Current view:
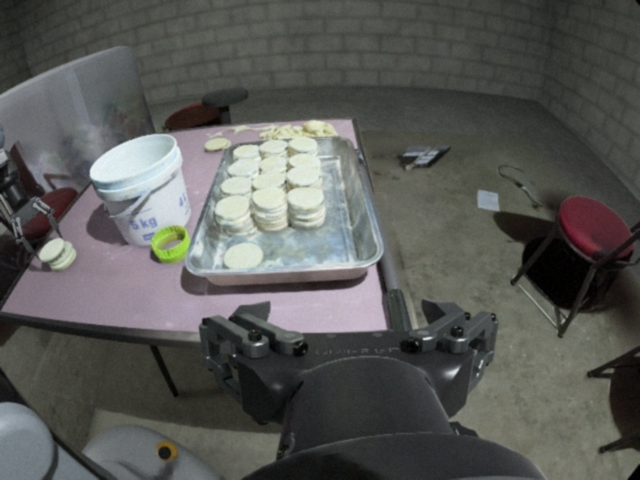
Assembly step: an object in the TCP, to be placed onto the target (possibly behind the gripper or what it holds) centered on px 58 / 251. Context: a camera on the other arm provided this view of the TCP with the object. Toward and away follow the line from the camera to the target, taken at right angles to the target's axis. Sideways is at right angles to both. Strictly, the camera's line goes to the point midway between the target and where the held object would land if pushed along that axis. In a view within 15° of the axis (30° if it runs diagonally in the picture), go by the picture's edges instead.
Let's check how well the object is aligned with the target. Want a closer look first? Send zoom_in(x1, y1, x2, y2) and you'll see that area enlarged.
zoom_in(0, 210, 100, 310)
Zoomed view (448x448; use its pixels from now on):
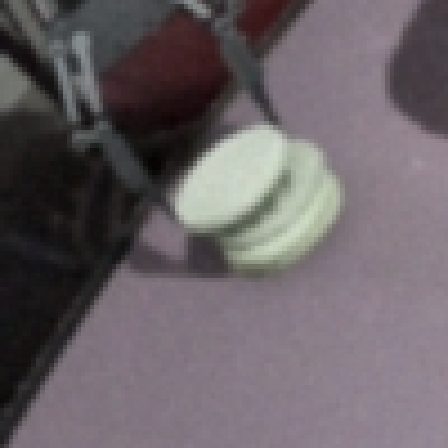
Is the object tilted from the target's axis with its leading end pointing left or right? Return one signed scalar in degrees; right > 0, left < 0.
2
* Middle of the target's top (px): (260, 185)
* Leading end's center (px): (235, 184)
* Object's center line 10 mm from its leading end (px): (225, 170)
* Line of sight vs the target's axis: 62°
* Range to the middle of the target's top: 85.0 cm
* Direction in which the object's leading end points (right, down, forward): [0.09, 0.73, 0.67]
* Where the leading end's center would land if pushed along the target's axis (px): (243, 197)
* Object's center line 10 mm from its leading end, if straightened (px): (226, 170)
